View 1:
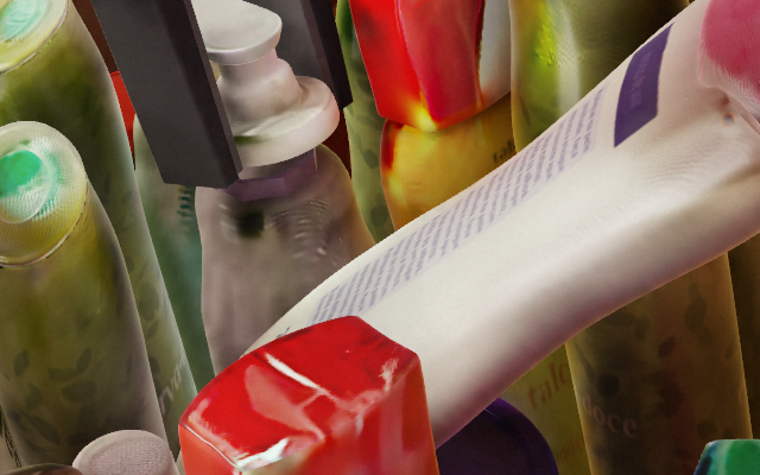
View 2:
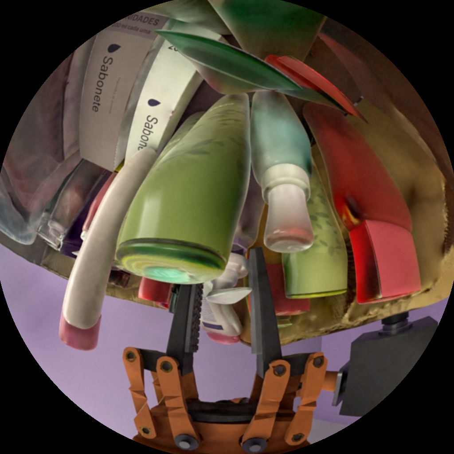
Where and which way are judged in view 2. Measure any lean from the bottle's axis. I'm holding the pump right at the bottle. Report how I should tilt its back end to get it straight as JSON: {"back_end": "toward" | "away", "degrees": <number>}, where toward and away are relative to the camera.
{"back_end": "away", "degrees": 8.5}
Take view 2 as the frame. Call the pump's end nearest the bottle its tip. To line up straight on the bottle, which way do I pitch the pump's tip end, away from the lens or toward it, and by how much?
Toward the lens, 8.5°
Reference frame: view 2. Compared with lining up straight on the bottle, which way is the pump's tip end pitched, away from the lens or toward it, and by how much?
Away from the lens, 8.5°
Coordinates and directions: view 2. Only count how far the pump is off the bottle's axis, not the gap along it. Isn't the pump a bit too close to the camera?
No
